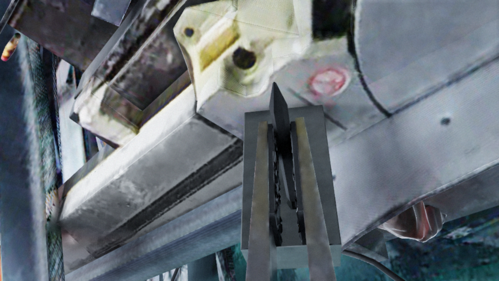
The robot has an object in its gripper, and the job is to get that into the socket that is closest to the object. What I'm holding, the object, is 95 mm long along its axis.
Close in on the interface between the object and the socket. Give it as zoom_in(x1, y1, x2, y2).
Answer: zoom_in(250, 130, 350, 230)
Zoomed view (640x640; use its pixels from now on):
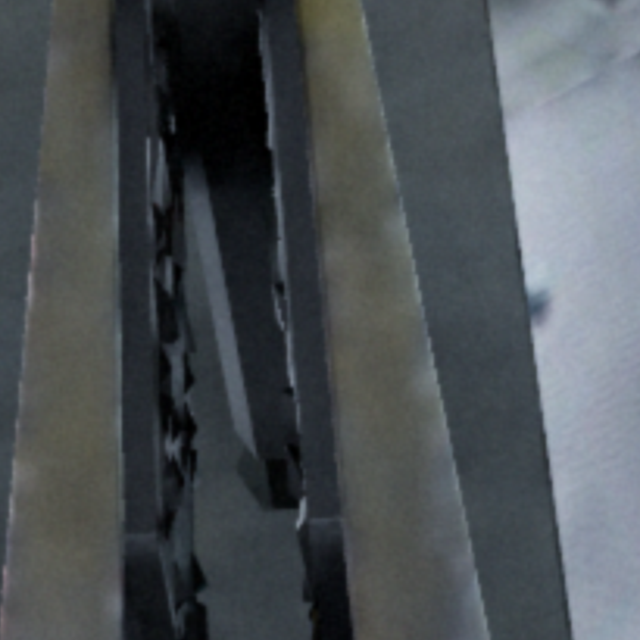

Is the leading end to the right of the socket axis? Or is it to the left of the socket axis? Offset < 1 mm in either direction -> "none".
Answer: none

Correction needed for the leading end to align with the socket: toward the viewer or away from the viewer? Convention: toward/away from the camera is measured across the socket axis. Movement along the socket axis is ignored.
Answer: toward

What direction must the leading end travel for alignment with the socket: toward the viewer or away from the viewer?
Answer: toward

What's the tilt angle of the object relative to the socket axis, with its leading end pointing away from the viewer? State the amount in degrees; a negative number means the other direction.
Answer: 1

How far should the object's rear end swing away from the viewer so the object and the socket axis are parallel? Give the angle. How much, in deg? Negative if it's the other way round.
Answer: 1
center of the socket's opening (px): (288, 464)
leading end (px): (277, 428)
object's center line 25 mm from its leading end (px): (254, 287)
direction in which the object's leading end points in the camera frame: [0.17, 0.58, 0.79]
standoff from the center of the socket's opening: 0.9 mm
